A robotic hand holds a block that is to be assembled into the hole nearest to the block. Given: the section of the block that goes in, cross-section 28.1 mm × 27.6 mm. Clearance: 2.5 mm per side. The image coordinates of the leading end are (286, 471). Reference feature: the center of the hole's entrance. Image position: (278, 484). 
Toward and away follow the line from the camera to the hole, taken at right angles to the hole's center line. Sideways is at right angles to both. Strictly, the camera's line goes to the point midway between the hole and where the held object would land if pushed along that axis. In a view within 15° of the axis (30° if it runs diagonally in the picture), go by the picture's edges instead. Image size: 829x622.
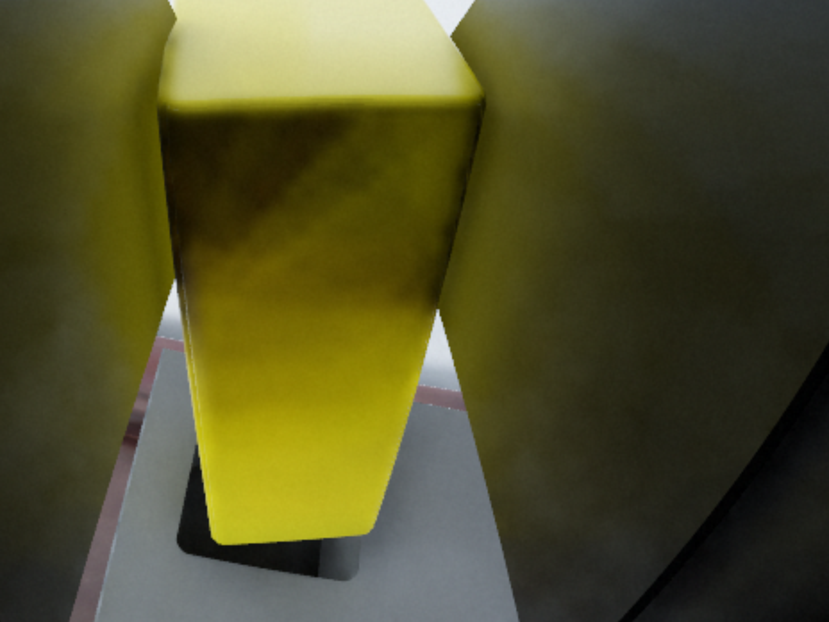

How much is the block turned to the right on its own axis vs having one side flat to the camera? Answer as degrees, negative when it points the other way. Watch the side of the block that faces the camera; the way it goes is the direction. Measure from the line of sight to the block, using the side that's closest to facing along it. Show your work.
Across its leading end, its midline runs from (208, 476) to (363, 466)
Square to the camera, that would run from (209, 466) to (364, 475)
So it's rolled about 8° to the right
=> 8
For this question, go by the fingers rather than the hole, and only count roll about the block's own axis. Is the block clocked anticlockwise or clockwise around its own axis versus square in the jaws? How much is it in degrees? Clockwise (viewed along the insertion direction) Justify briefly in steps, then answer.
Across its leading end, its midline runs from (208, 476) to (363, 466)
Square in the fingers, that would run from (209, 467) to (364, 474)
So it's rolled about 7° anticlockwise
=> 7° anticlockwise
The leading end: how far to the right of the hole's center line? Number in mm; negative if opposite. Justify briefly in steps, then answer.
Leading end at (286, 471), hole at (278, 484)
Gap along the axis ≈ 5.8 mm
Pushed straight in, it lands at (280, 484)
Its miss has a component of 1.4 px to the right
Scale that way ≈ 5.47 px/mm
Offset = 1.4 / 5.47 = 0.3 mm
=> 0.3
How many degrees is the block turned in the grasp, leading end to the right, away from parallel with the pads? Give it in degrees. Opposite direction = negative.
0
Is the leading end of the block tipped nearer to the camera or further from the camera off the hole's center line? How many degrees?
0°
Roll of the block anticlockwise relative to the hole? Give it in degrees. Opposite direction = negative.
11
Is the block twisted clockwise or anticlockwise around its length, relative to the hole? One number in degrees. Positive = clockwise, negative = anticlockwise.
-11
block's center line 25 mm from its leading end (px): (292, 387)
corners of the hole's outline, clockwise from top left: (206, 391), (368, 425), (357, 583), (173, 551)
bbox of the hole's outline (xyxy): [173, 391, 368, 583]
